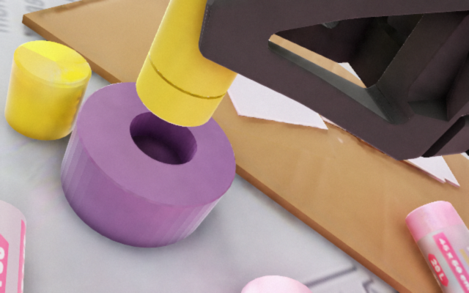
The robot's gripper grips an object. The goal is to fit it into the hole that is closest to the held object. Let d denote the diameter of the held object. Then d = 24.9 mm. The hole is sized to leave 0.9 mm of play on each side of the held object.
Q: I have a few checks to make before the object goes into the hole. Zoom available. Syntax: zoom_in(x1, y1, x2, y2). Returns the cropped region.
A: zoom_in(0, 20, 240, 260)
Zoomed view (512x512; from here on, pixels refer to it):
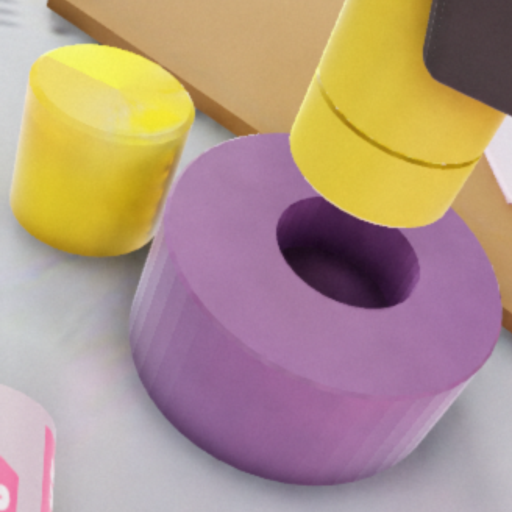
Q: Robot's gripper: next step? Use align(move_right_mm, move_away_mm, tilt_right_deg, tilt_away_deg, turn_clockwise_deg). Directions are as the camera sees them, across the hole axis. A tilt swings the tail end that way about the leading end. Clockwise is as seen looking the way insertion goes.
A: align(3.3, 10.5, 0, 1, 0)
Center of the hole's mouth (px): (351, 250)
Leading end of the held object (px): (372, 169)
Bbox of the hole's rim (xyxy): [276, 196, 419, 308]
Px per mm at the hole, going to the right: 5.7
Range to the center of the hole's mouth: 13.9 cm
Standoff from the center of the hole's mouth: 24.7 mm
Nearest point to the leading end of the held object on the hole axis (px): (409, 146)
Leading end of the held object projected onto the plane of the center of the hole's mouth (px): (314, 277)
